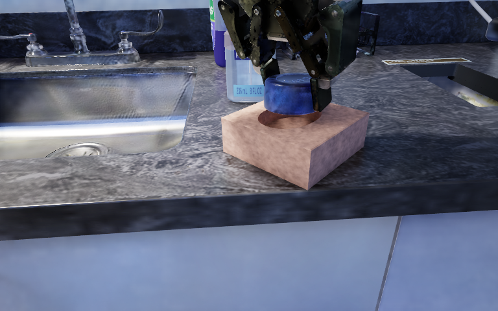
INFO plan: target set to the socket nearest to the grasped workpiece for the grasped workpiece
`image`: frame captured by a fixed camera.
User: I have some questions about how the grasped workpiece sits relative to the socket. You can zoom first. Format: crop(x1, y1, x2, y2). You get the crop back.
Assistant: crop(220, 50, 370, 200)
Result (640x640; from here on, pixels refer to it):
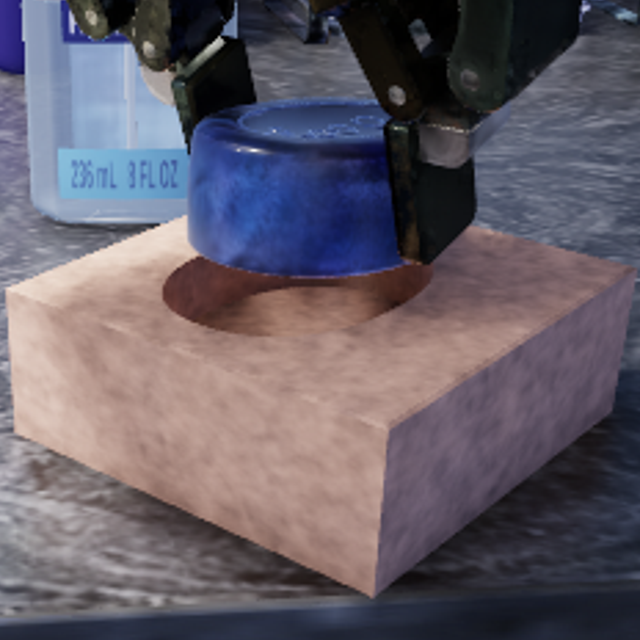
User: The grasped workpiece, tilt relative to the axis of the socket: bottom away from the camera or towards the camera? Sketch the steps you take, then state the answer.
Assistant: If it were straight, the grasped workpiece would be seen about 69° from end-on
It's seen about 75° from end-on
Its rear end leans 75 - 69 = 6° away from the camera, so its bottom points towards the camera
Final answer: towards
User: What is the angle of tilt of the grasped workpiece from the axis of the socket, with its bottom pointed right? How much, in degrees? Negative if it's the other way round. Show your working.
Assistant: Bottom at (319,240)
20 mm back along its center line: (327,158)
If it were straight, that would be at (324,160)
The difference has a component of 3.9 px right
At about 4.28 px/mm, that's 3.9 / 4.28 = 0.9 mm
Its rear end leans asin(0.9 / 20) = 3° that way, so its bottom points left
Final answer: -3
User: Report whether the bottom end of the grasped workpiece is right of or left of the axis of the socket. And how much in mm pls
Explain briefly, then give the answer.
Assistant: Bottom at (319,240), socket at (300,276)
Gap along the axis ≈ 10.9 mm
Pushed straight in, it lands at (317,282)
Its miss has a component of 17.4 px right
Scale that way ≈ 4.07 px/mm
Offset = 17.4 / 4.07 = 4.3 mm
Final answer: right, 4.3 mm
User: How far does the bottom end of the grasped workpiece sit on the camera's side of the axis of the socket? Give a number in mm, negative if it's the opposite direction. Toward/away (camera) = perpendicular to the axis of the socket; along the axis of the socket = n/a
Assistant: 3.5
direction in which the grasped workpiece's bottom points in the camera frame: [-0.04, 0.91, 0.41]
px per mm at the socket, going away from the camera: 1.5
